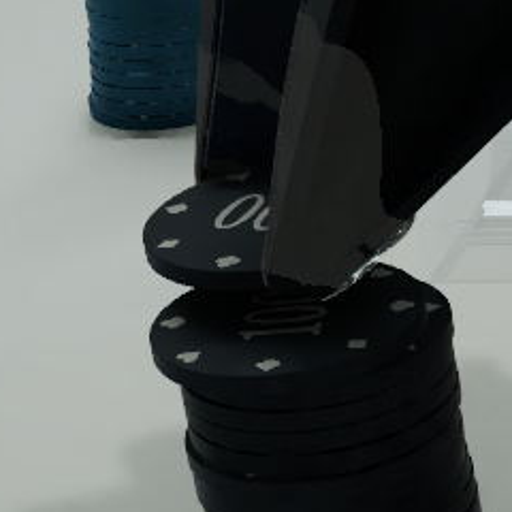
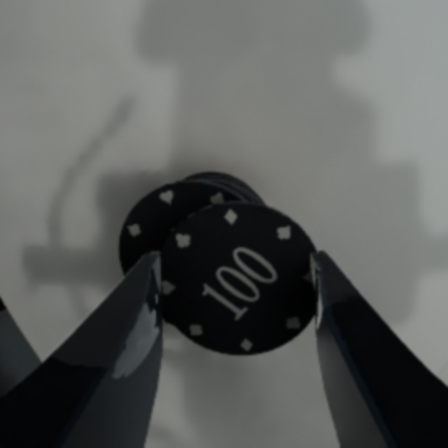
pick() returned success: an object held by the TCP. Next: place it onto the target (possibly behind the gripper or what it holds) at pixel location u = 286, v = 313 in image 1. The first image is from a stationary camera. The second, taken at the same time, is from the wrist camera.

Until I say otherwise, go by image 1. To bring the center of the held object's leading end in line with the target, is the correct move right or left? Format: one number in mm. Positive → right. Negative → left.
-1.1
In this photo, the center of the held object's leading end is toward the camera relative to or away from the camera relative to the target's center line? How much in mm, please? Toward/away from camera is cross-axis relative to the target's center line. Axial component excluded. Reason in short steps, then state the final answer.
Image 1: leading end at [280, 231], target at [286, 313]
Image 2: leading end at [239, 279], target at [193, 256]
Let g be the gap along the axis, d the offset away from image 1's camera, and s the offset to the right in image 1
s ≈ 1.1 mm
In image 1 it looks 11.5 mm out along the axis: 0.92 g + 0.4 d = 11.5
In image 2 it looks 11.9 mm across the axis (right is positive): 0.97 d + 0.23 s = 11.9
Solving: g = 7.3 mm, d = 12.0 mm
Answer: away, 12.0 mm
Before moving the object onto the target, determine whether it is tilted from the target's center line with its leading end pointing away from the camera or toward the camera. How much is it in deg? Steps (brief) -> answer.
Leading end at [280, 231]
10 mm back along its center line: [269, 166]
If it were straight, that would be at [269, 166]
The difference has a component of 0.4 px toward the camera
At about 2.55 px/mm, that's 0.4 / 2.55 = 0.2 mm
Its rear end leans asin(0.2 / 10) = 1° that way, so its leading end points away from the camera
Answer: away, 1 degree
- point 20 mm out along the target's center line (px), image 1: [264, 180]
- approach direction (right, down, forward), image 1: [0.15, 0.91, 0.38]
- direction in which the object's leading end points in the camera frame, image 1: [0.16, 0.91, 0.39]
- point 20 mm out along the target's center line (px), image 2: [180, 284]
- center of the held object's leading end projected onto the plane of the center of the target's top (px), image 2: [240, 269]
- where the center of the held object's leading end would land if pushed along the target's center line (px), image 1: [288, 279]
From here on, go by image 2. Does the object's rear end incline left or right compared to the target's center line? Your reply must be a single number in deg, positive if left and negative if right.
1
